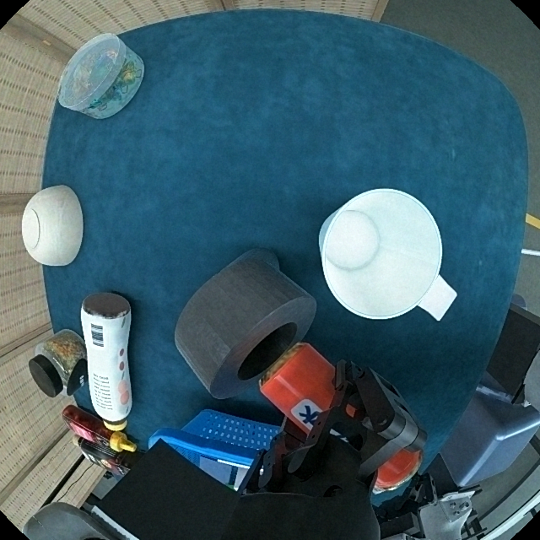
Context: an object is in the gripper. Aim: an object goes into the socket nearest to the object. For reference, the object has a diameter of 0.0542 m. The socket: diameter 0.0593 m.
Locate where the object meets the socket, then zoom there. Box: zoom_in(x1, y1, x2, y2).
zoom_in(140, 210, 470, 540)
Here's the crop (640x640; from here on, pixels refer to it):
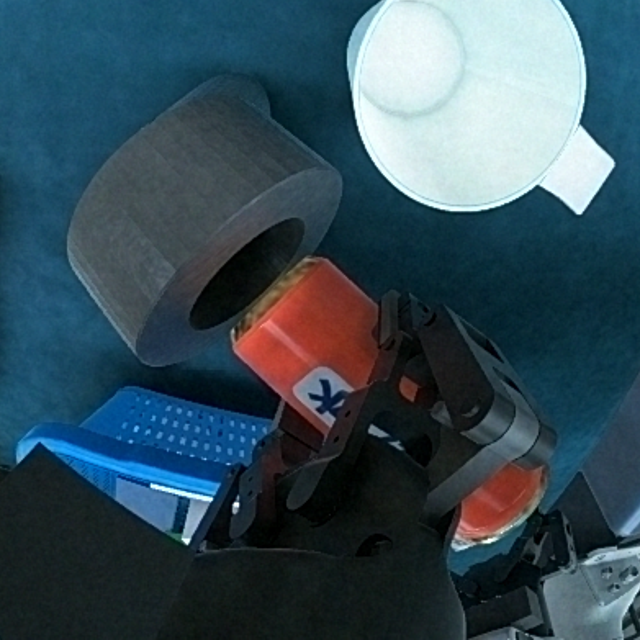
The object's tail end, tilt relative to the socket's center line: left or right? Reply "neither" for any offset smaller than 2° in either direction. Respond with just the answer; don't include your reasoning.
neither
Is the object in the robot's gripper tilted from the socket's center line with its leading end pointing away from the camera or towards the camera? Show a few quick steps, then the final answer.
If it were straight, the object would be seen about 75° from end-on
It's seen about 88° from end-on
Its tail end leans 88 - 75 = 13° away from the camera, so its leading end points towards the camera
Final answer: Towards
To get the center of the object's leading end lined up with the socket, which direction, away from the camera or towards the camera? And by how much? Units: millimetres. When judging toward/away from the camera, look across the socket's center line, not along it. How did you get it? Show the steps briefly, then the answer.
Leading end at x=269, y=294, socket at x=250, y=277
Gap along the axis ≈ 5.1 mm
Pushed straight in, it lands at x=260, y=286
Its miss has a component of 13.9 px away from the camera
Scale that way ≈ 0.72 px/mm
Offset = 13.9 / 0.72 = 19.3 mm
Final answer: 19.3 mm towards
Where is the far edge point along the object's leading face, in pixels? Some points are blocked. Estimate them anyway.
x=270, y=295
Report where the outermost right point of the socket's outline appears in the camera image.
x=304, y=222
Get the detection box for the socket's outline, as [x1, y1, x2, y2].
[188, 217, 305, 330]
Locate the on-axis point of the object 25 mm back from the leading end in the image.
x=312, y=335
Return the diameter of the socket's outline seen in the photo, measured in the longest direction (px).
155
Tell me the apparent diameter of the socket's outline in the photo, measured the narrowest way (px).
47
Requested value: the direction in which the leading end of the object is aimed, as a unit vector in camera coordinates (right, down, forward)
[-0.70, -0.64, 0.30]
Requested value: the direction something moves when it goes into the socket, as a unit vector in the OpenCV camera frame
[-0.67, -0.54, 0.50]
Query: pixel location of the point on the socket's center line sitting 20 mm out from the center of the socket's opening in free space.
x=286, y=312
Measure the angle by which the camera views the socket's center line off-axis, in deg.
72
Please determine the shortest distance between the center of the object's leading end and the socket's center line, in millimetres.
19.4
